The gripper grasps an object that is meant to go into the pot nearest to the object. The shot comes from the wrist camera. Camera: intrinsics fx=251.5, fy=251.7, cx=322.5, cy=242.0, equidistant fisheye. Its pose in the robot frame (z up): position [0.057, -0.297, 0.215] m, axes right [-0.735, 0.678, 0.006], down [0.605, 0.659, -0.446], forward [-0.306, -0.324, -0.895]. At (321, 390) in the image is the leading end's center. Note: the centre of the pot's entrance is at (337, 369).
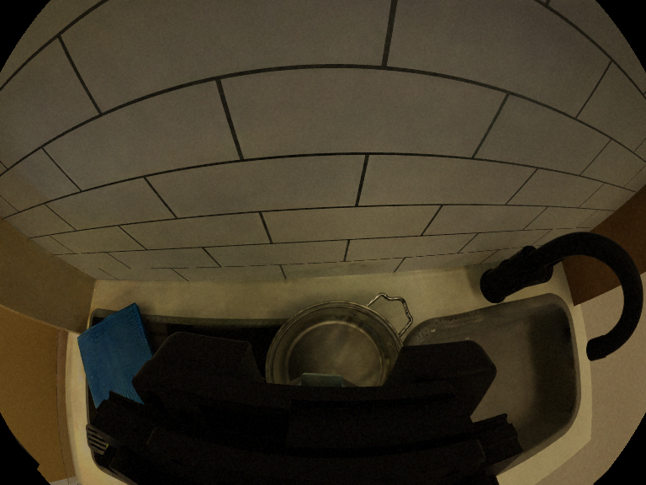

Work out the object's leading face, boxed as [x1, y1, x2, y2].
[301, 372, 340, 408]
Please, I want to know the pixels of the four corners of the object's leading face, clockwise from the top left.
(303, 372), (340, 374), (338, 408), (301, 406)
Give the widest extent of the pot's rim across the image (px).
137 px
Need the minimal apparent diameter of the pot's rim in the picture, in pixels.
130 px
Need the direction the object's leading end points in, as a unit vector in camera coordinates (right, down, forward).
[-0.01, 0.45, 0.90]
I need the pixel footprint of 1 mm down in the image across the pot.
1.4
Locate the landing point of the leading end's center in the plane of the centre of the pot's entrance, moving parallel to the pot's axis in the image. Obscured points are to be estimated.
(321, 389)
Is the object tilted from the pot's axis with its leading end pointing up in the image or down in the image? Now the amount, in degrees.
Can't tell exactly from this view: somewhere between 52° up and 36° down. I'd look again from closer, or from another side.
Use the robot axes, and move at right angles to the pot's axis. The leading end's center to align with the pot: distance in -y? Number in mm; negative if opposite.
2.7
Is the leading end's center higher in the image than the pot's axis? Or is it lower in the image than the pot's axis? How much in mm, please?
Lower, 14.2 mm
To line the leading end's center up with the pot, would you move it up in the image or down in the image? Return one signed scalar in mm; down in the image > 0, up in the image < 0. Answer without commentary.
-14.2
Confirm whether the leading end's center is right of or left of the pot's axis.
Left
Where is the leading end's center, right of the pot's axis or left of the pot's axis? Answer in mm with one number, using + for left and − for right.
11.4
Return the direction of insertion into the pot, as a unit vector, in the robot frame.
[0.00, 0.00, -1.00]
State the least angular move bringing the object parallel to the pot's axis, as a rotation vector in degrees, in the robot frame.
[0, 0, 0]
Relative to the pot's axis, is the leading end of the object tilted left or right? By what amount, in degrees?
Can't tell exactly from this view: probably between 74° left and 14° right. A closer look or another angle would help.
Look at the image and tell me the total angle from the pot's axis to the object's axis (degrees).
0°
